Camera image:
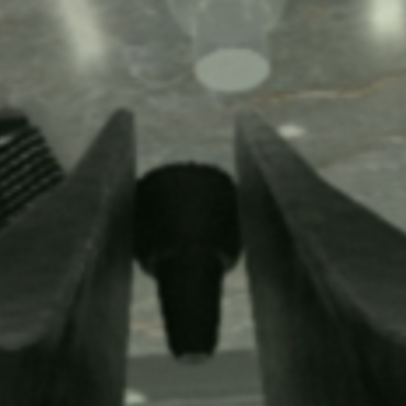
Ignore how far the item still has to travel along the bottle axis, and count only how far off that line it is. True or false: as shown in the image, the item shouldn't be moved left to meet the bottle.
True
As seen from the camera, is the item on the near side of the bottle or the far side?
far
